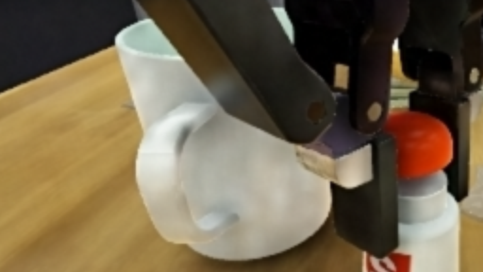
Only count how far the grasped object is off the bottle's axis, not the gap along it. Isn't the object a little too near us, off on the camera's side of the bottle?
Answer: No
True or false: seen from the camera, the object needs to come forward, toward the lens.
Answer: True
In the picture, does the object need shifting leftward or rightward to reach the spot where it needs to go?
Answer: It needs shifting rightward.
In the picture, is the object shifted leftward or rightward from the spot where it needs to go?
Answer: It's shifted leftward.
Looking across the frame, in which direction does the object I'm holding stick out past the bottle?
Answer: To the left.
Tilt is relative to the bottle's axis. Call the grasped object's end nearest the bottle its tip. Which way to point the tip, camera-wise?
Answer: Away from the camera.
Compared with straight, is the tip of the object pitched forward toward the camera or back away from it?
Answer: The tip is pitched forward toward the camera.
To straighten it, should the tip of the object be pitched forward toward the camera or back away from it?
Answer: The tip should be pitched back away from the camera.
